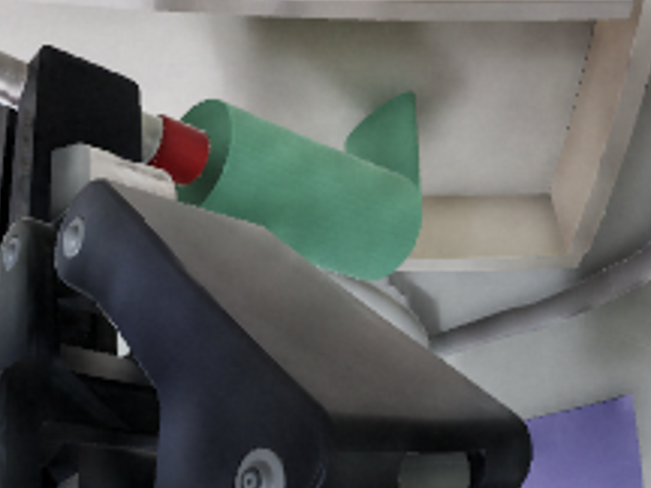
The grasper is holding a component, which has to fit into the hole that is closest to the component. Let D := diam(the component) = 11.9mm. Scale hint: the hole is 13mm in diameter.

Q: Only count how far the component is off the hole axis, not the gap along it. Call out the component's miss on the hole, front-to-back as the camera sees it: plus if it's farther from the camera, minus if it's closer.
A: -7.2 mm
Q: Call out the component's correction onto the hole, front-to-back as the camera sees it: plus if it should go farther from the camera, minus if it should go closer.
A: +7.2 mm
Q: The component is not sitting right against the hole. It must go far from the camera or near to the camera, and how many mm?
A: Far from the camera, by 7.2 mm.
